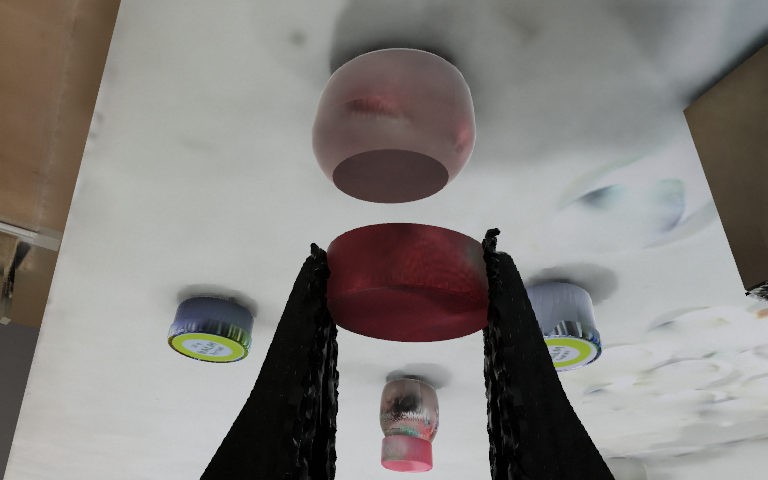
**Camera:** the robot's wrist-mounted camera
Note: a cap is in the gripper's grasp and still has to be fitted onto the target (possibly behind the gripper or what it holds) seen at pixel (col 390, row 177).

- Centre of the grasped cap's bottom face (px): (407, 258)
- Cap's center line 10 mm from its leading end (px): (406, 301)
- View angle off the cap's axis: 62°
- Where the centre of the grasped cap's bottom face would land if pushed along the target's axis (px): (410, 171)

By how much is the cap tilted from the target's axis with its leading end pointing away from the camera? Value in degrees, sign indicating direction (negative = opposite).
-4

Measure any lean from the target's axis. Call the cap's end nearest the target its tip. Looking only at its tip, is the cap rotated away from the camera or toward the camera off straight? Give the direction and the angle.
Toward the camera, 4°

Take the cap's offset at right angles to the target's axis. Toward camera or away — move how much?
2.4 mm away from the camera.
